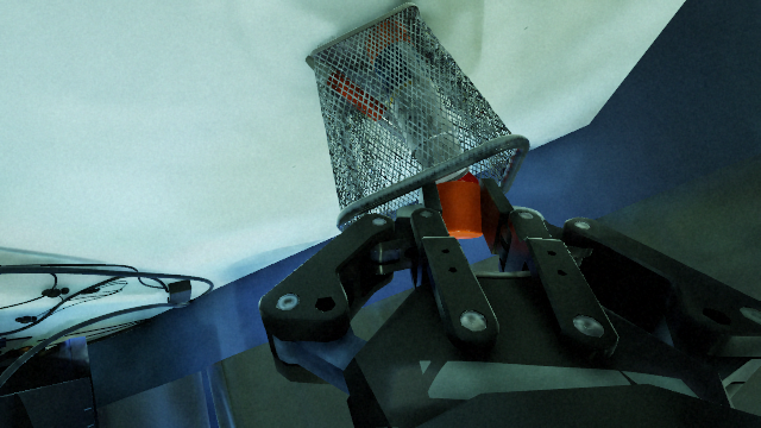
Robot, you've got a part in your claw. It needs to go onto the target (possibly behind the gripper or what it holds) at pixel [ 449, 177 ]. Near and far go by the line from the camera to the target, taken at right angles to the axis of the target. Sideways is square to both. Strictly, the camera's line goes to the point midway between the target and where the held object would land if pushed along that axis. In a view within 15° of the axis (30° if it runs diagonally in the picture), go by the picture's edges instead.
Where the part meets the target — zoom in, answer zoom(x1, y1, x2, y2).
zoom(410, 140, 530, 260)
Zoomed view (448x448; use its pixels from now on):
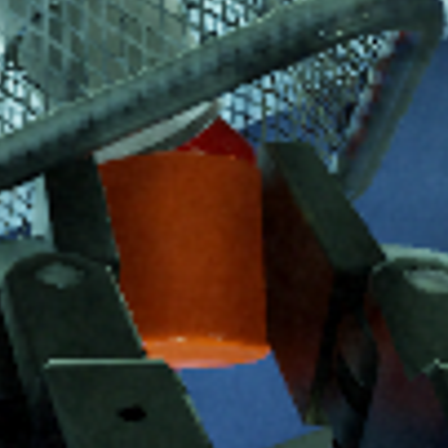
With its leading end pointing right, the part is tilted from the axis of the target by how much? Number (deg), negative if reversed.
22
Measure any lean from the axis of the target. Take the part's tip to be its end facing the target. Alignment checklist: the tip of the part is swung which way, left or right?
right
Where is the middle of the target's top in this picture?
(146, 138)
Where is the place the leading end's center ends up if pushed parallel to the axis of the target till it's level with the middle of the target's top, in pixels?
(146, 143)
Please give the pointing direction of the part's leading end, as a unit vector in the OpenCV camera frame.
[0.02, -0.98, 0.21]
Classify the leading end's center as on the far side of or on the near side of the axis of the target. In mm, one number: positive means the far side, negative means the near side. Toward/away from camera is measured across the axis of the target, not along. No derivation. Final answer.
2.0
